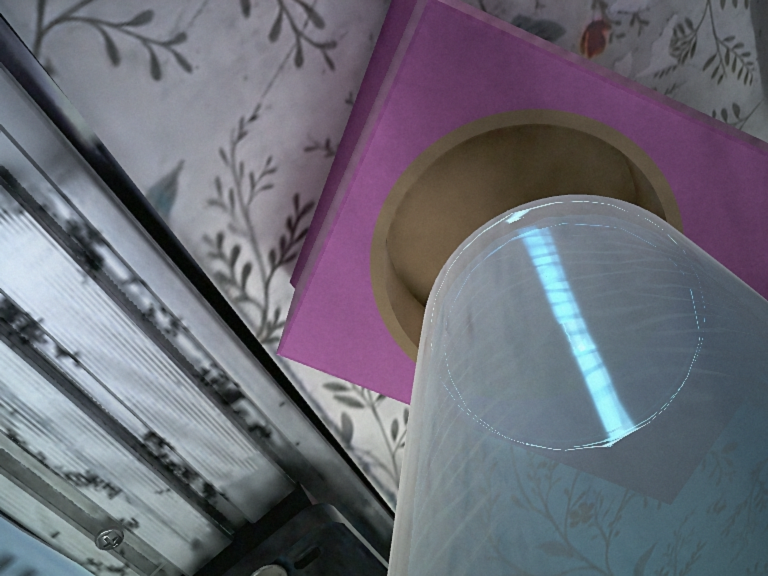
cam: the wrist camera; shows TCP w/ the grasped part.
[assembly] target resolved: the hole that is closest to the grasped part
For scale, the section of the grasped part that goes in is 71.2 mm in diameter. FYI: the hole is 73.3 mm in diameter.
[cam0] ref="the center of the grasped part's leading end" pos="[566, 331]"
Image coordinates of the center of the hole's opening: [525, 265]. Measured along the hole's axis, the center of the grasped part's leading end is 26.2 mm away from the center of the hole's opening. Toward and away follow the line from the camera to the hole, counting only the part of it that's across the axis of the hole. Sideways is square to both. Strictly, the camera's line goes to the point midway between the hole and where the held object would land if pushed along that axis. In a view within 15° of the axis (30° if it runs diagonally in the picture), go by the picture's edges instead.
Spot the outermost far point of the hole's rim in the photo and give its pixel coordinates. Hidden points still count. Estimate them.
[570, 380]
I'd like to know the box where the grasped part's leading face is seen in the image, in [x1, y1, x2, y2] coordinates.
[423, 193, 712, 452]
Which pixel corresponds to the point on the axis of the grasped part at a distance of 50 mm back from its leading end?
[613, 452]
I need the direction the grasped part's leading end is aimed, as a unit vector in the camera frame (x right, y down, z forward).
[0.03, -0.38, 0.92]
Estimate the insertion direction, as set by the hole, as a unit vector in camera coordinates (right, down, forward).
[0.02, -0.40, 0.92]
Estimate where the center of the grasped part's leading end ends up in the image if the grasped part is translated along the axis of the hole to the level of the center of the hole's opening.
[548, 286]
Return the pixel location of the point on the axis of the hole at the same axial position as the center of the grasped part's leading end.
[541, 307]
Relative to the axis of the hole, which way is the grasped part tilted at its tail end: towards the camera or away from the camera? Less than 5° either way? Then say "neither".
neither
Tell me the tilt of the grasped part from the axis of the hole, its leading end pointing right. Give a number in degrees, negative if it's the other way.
0
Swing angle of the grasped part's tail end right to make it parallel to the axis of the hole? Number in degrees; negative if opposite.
0
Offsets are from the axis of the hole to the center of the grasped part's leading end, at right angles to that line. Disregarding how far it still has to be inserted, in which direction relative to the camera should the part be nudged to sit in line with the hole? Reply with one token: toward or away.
toward
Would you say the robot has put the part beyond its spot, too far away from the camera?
Yes
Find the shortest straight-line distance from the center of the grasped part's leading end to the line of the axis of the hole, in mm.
9 mm
